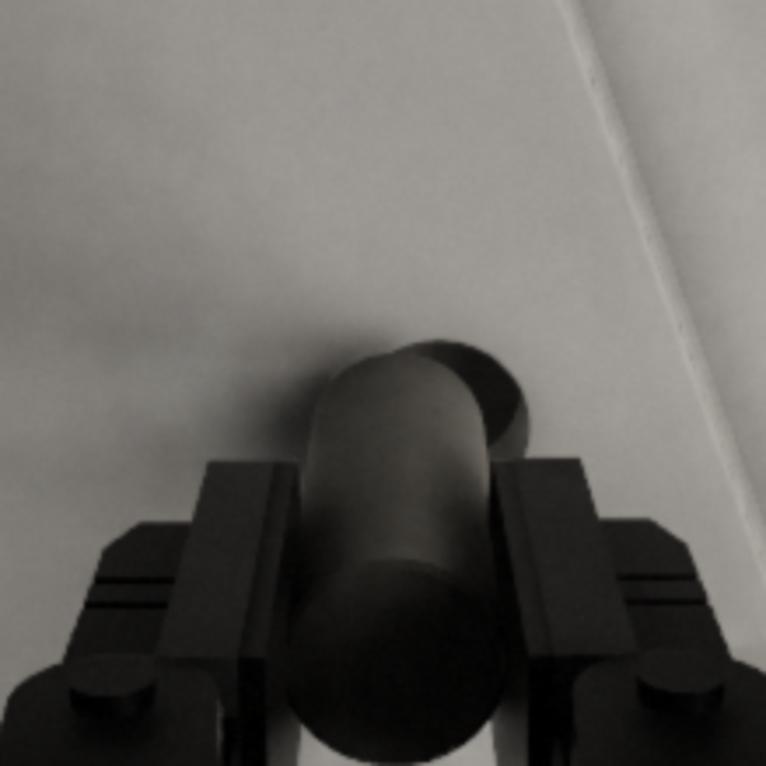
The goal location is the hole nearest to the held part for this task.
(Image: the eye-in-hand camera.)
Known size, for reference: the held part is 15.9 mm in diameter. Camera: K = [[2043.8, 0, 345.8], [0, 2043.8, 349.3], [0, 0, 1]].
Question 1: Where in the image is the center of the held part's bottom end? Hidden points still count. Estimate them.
(397, 433)
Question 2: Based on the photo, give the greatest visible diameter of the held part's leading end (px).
172
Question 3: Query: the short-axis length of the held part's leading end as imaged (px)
162
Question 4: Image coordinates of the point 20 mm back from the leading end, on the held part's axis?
(396, 512)
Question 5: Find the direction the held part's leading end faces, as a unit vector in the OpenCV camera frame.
[0.03, -0.29, 0.96]
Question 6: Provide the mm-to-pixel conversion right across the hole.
10.7
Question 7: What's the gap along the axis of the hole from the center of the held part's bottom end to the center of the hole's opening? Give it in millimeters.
2 mm
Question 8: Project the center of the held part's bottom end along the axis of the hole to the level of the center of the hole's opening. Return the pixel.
(398, 425)
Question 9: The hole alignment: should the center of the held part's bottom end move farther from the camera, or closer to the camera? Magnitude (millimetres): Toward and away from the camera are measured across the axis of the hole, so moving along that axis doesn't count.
0 mm
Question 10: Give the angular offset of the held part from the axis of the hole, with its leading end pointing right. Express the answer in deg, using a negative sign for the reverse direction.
-1
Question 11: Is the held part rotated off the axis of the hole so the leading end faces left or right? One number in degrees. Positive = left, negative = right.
1
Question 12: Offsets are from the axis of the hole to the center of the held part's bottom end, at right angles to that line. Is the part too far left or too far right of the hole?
left
